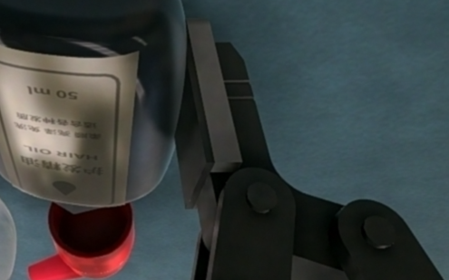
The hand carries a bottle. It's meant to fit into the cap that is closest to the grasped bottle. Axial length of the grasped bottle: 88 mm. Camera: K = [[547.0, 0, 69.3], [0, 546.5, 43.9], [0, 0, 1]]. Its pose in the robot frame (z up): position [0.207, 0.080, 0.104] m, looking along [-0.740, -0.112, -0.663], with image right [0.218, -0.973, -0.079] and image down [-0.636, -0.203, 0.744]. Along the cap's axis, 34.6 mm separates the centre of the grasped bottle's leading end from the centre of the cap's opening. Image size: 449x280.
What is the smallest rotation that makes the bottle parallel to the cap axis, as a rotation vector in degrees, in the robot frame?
[-1, 4, 5]
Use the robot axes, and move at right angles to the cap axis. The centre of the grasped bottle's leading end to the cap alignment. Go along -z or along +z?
-z
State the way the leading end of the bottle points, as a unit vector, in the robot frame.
[-0.96, -0.26, -0.08]
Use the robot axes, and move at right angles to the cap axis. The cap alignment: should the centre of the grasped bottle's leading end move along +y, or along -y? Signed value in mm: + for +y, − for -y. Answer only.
0.4
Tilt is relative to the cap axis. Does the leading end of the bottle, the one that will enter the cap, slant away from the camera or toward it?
away
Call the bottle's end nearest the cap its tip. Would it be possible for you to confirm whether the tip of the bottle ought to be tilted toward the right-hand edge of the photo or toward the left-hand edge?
It ought to be tilted toward the right-hand edge.
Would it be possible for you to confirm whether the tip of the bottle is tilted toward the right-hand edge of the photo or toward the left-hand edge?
It is tilted toward the left-hand edge.
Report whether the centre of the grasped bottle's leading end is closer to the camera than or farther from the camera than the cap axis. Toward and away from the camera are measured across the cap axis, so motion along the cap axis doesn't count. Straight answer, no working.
Closer
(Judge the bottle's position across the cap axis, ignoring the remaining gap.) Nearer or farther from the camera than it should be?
nearer
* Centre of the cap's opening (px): [89, 215]
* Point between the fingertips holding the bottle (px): [73, 56]
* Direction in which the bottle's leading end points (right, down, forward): [0.05, 0.60, 0.80]
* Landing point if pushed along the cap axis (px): [90, 219]
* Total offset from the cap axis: 1.6 mm
